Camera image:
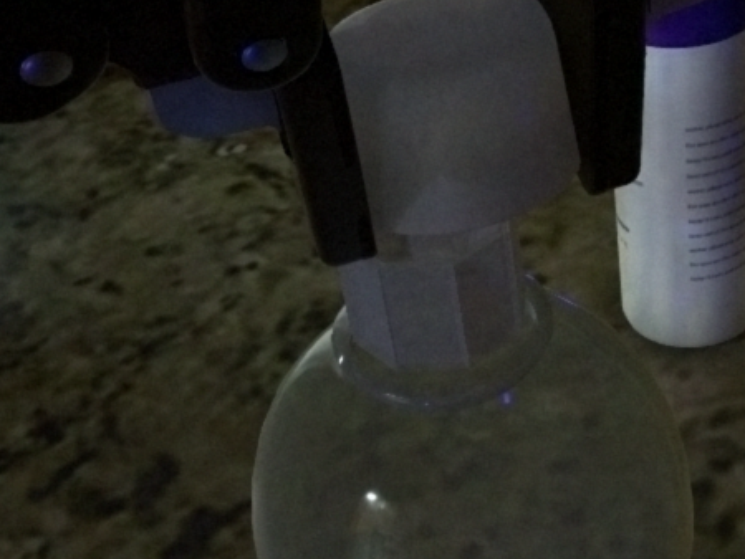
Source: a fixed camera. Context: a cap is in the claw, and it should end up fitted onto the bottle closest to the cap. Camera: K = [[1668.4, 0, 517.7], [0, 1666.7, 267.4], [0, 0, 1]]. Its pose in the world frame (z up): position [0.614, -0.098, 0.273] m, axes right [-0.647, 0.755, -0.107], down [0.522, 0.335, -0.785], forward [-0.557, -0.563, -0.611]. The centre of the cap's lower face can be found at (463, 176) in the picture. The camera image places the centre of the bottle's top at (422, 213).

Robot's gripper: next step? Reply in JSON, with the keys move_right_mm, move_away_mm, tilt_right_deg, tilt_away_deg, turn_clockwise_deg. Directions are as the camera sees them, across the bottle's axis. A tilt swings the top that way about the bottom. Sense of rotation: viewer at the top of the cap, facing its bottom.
{"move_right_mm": -5.4, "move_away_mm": 1.9, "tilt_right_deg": 3, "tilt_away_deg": -8, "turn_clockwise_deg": 0}
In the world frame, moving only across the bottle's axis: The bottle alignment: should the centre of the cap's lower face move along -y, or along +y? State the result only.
-y
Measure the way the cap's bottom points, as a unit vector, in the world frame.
[0.07, 0.14, -0.99]
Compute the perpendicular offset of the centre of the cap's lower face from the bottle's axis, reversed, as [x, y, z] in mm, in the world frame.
[2.7, -5.0, 0.0]
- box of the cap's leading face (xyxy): [346, 123, 581, 236]
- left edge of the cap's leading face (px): (345, 200)
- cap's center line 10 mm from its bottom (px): (446, 99)
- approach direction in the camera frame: [0.11, 0.78, 0.61]
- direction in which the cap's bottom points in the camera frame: [0.17, 0.86, 0.49]
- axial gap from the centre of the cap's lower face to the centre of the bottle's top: 5.6 mm
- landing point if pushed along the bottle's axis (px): (469, 215)
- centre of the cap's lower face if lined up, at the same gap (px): (416, 174)
